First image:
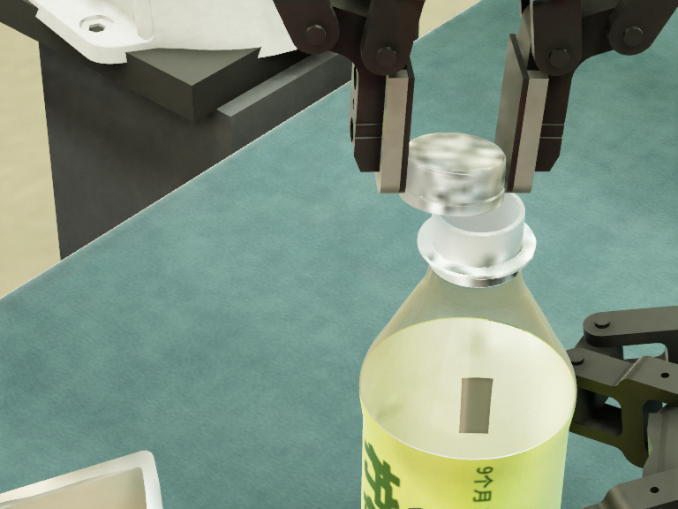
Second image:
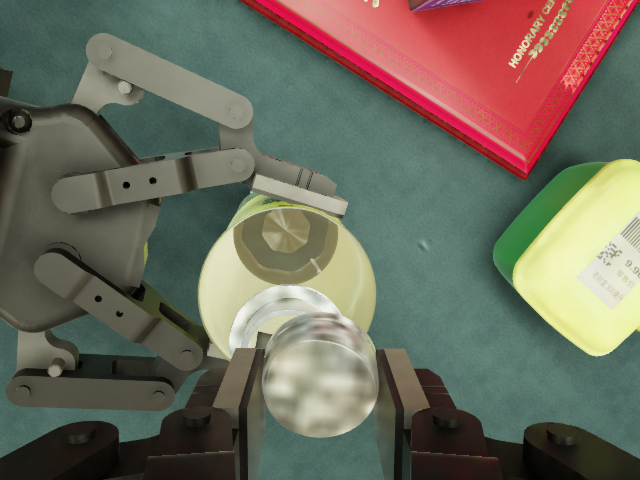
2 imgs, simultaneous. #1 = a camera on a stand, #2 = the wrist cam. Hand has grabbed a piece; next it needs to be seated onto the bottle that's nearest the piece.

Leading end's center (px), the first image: (451, 194)
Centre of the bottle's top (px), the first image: (478, 207)
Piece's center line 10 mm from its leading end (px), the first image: (454, 159)
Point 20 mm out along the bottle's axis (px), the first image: (481, 144)
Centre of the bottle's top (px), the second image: (289, 356)
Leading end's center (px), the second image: (320, 362)
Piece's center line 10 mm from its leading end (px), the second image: (320, 384)
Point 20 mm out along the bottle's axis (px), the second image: (291, 387)
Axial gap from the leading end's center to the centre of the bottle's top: 4.8 mm
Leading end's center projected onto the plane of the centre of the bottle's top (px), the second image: (319, 355)
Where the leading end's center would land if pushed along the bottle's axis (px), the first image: (450, 209)

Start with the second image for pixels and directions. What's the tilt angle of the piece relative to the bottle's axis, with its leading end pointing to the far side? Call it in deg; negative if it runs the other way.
-9

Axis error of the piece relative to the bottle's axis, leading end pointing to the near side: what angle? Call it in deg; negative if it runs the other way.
+9

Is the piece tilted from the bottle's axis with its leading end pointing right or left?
Right

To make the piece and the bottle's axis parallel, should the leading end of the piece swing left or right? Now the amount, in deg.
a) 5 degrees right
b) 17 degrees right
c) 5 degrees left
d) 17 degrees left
c

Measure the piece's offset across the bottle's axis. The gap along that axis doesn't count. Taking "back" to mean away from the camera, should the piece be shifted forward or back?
forward
